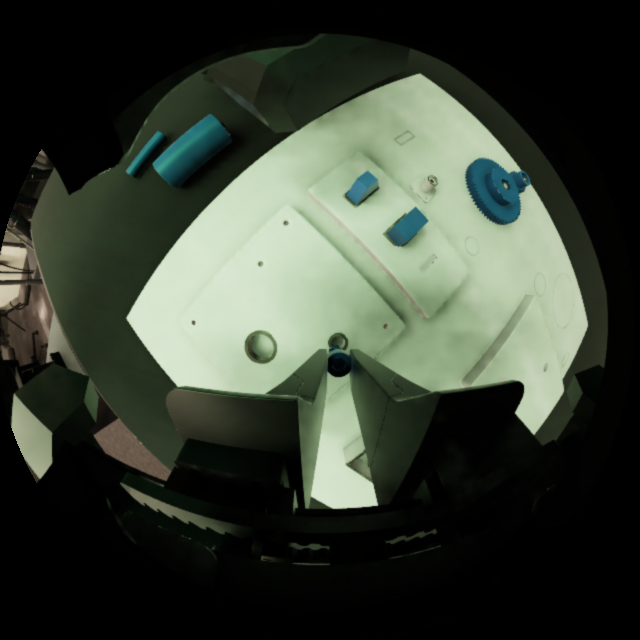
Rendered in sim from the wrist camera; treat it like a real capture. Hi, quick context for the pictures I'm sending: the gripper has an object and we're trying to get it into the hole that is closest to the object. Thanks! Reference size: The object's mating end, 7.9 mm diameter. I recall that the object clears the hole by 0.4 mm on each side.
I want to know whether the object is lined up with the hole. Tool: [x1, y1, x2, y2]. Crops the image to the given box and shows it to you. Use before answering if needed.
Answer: [280, 300, 380, 400]
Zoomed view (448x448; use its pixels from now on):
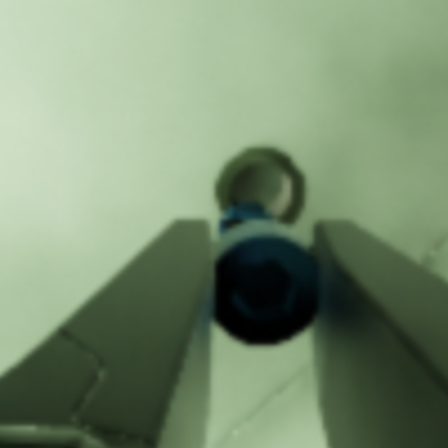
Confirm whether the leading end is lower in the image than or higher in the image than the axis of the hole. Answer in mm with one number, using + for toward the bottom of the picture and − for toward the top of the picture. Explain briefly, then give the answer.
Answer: Leading end at [247, 230], hole at [260, 193]
Gap along the axis ≈ 8.3 mm
Pushed straight in, it lands at [243, 216]
Its miss has a component of 23.0 px toward the bottom of the picture
Scale that way ≈ 7.03 px/mm
Offset = 23.0 / 7.03 = 3.3 mm
Final answer: 3.3
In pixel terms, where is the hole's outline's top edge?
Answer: [261, 161]
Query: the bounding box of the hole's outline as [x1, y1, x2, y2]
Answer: [229, 162, 292, 224]
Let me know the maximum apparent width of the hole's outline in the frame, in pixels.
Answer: 64
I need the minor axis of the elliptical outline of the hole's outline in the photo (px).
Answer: 62
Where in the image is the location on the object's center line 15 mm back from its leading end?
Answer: [256, 260]
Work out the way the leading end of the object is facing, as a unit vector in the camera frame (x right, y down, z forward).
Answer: [0.00, -0.09, 1.00]
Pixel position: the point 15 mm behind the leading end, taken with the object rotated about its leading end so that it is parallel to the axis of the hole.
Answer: [256, 262]
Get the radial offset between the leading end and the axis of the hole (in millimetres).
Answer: 4.1
